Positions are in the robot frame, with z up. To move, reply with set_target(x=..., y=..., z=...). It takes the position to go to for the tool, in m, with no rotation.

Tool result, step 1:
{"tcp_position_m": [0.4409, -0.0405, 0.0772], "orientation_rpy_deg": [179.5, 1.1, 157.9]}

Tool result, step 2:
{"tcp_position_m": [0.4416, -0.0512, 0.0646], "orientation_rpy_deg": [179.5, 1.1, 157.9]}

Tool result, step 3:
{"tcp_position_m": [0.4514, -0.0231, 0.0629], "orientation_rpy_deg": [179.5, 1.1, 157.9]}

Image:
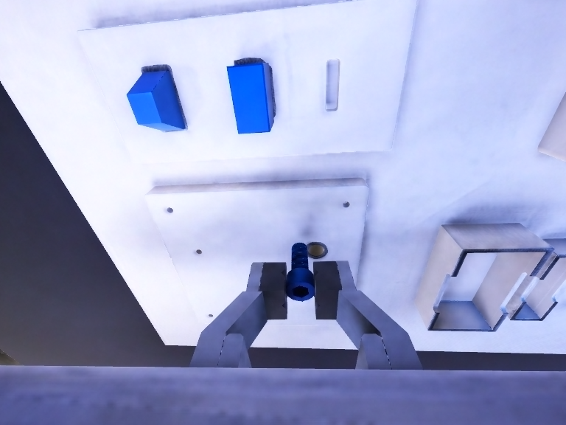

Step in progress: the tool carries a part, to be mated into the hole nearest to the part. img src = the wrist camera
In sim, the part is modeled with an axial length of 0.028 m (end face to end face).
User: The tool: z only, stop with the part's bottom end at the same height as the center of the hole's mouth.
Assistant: set_target(x=0.4514, y=-0.0231, z=0.0558)
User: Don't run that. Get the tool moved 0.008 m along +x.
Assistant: set_target(x=0.4594, y=-0.0231, z=0.0629)
